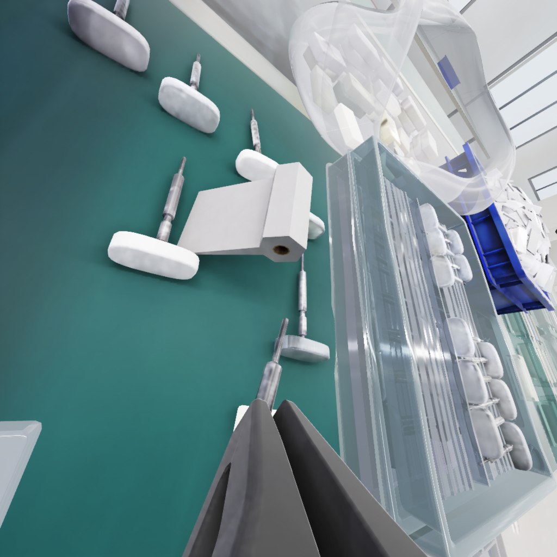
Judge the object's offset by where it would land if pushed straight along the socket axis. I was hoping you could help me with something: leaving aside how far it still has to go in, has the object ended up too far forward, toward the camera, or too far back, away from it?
forward
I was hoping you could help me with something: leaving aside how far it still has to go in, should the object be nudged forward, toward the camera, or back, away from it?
back
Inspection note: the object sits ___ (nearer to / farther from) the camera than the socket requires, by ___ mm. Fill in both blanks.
Nearer to, 2.1 mm
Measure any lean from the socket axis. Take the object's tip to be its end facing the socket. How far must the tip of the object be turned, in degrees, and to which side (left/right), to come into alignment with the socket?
7 degrees, left
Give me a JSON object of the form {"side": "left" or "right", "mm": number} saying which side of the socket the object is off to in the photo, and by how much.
{"side": "right", "mm": 5.9}
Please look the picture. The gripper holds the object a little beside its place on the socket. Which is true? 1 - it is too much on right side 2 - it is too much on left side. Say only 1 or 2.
1
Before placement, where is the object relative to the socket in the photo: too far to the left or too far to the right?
It's too far to the right.
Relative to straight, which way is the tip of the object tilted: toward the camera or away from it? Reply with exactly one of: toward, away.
away
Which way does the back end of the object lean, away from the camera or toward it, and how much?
Toward the camera, 13 degrees.
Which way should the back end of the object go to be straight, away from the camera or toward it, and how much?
Away from the camera, 13 degrees.
